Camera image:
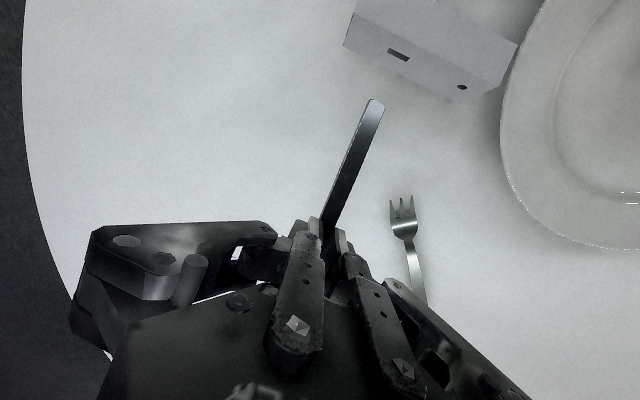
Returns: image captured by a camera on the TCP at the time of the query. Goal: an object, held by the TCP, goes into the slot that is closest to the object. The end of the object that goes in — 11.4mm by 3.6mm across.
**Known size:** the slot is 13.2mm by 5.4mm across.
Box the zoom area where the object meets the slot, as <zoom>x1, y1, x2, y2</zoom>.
<zoom>320, 20, 490, 190</zoom>
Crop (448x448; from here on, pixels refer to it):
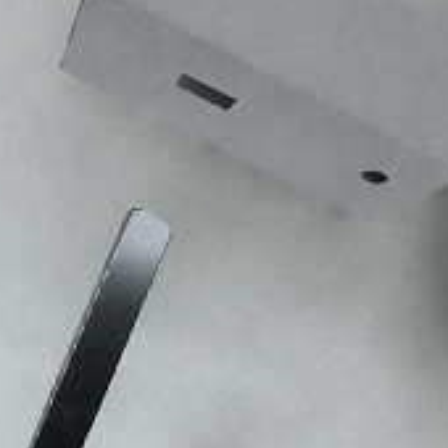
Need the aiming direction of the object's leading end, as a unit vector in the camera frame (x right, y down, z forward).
[0.40, -0.92, 0.00]
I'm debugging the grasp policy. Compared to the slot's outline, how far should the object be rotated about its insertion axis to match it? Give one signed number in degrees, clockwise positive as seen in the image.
-11°
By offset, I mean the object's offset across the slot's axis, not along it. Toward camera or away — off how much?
4 mm away from the camera.
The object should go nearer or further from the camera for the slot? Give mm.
Nearer, 4 mm.
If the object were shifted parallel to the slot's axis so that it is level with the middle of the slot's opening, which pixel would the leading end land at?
[201, 101]
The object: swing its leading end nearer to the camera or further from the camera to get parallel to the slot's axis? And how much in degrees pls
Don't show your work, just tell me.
3° nearer
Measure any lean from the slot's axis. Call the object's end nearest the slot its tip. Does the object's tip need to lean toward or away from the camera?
It needs to lean toward the camera.
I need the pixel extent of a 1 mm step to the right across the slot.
4.6
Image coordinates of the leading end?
[151, 218]
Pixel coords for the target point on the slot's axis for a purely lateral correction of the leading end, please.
[153, 212]
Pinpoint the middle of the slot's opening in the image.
[205, 92]
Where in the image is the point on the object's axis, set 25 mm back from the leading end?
[107, 320]
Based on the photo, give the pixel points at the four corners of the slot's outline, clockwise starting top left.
[182, 72], [237, 100], [227, 111], [174, 84]
